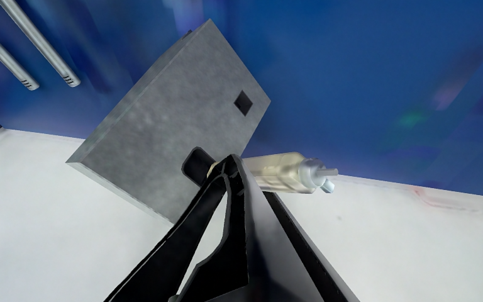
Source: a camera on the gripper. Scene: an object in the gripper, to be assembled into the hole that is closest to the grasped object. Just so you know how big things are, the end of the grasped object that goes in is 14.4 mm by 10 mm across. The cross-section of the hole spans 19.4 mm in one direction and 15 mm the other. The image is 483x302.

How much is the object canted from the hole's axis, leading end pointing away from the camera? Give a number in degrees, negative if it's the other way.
6
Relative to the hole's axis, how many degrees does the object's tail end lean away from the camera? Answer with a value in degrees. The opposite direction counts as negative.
-6
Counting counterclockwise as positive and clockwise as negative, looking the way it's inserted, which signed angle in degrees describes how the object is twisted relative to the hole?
7°
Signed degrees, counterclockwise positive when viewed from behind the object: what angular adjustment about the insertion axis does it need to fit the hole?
-7
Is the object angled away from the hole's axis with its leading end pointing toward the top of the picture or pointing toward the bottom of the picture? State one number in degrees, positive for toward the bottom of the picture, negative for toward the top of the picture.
3
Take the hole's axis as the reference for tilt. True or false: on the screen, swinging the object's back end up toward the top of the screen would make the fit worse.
True
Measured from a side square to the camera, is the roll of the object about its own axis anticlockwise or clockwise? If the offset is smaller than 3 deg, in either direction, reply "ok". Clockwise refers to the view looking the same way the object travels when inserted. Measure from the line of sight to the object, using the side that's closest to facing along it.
Clockwise
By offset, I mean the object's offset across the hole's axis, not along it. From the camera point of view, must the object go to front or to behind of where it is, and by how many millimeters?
To front, 5.9 mm
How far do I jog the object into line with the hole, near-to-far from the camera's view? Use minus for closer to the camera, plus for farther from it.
-5.9 mm
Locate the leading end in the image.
[218, 176]
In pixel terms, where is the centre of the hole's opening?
[202, 169]
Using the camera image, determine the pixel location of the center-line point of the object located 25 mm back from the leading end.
[249, 175]
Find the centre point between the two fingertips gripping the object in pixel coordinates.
[240, 173]
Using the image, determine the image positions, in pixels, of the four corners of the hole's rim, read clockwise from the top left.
[197, 145], [221, 168], [207, 191], [180, 170]
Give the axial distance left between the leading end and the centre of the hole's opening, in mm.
6.4
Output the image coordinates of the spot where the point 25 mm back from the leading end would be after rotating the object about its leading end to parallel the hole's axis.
[254, 178]
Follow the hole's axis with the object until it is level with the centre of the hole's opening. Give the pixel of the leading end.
[211, 175]
